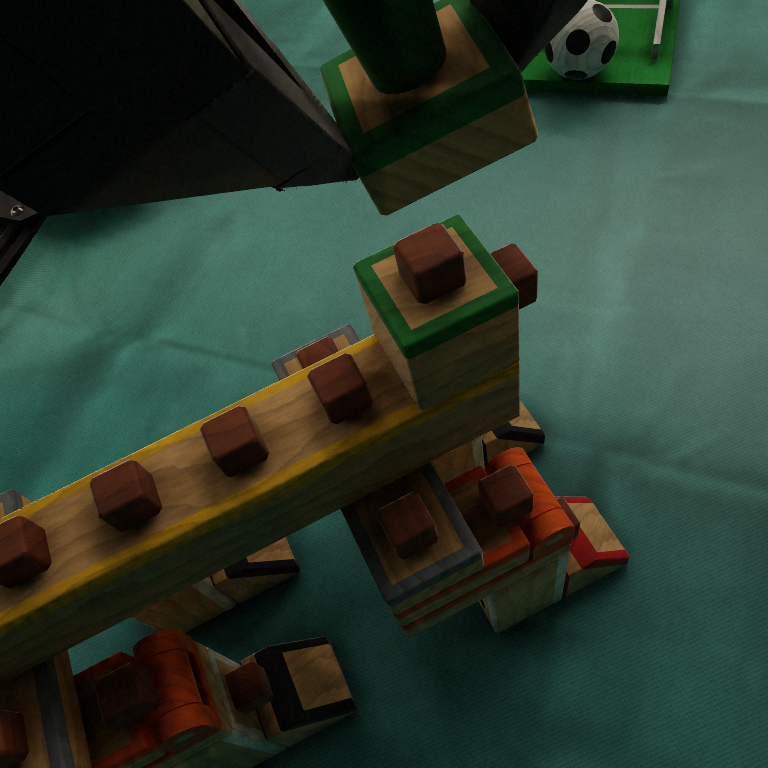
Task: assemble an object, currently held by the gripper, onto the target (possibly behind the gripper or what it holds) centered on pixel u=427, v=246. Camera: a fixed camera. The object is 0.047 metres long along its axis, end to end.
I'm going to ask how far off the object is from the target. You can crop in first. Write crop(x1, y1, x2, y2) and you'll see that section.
crop(310, 0, 700, 390)
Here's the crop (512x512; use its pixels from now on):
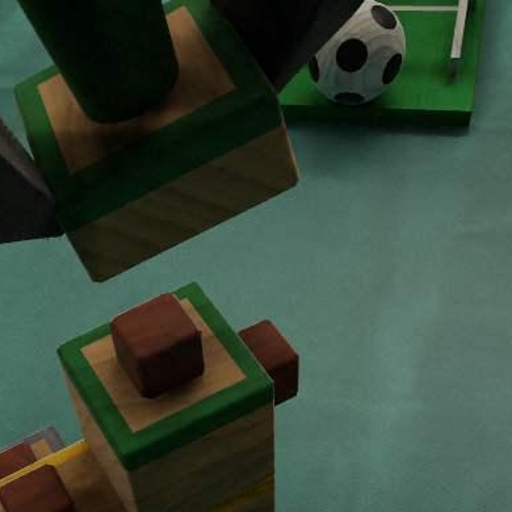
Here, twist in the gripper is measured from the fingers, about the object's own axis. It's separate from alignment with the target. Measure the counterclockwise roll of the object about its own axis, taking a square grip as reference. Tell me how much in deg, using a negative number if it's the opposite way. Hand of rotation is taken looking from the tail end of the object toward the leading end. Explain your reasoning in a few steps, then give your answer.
Across its leading end, its midline runs from (72, 225) to (266, 126)
Square in the fingers, that would run from (77, 234) to (259, 117)
So it's rolled about 9° clockwise
So: -9
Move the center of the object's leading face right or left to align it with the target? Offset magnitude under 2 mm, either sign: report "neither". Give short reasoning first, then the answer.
Leading end at (167, 176), target at (154, 323)
Gap along the axis ≈ 32.9 mm
Pushed straight on, it lands at (186, 324)
Its miss has a component of 31.7 px right
Scale that way ≈ 5.64 px/mm
Offset = 31.7 / 5.64 = 5.6 mm
So: left
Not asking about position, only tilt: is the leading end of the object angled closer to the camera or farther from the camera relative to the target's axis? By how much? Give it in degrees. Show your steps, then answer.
If it were straight, the object would be seen about 50° from end-on
It's seen about 54° from end-on
Its tail end leans 54 - 50 = 4° farther from the camera, so its leading end points closer to the camera
So: 4° closer
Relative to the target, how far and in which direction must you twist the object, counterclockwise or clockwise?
Twist it 11° counterclockwise.
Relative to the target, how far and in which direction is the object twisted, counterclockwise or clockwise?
It's twisted 11° clockwise.
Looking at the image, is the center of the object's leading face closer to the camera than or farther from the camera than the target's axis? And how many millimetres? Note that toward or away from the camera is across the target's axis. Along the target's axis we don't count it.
1.6 mm closer
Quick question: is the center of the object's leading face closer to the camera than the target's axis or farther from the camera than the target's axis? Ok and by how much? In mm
1.6 mm closer
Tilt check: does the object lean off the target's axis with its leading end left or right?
right
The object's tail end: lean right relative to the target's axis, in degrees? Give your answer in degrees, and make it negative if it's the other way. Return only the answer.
-13
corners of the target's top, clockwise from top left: (107, 315), (169, 286), (202, 330), (138, 362)
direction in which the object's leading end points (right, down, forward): [0.38, 0.50, 0.78]
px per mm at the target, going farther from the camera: 4.2
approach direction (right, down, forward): [0.16, 0.51, 0.85]
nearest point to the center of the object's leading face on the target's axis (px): (129, 176)
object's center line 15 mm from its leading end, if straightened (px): (156, 88)
